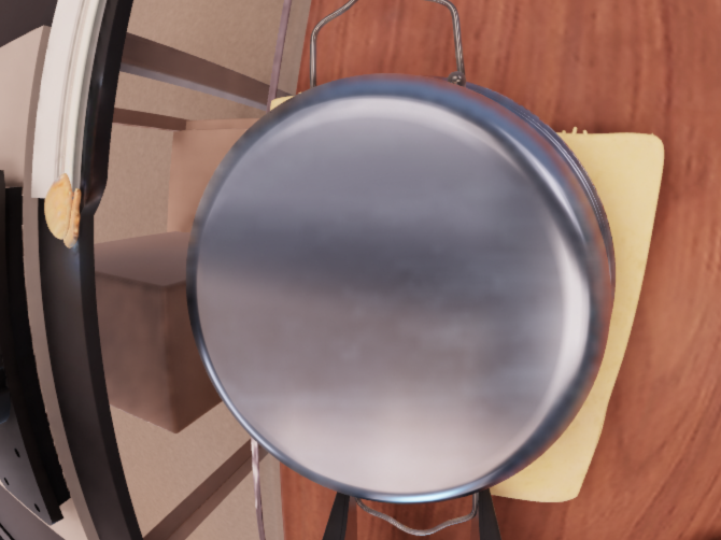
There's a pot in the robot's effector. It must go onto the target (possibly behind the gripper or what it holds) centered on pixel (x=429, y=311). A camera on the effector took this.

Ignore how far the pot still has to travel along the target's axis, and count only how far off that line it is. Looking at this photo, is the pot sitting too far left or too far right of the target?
It's sitting too far left.
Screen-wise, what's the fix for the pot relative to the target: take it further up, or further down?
Take it further down on the screen.
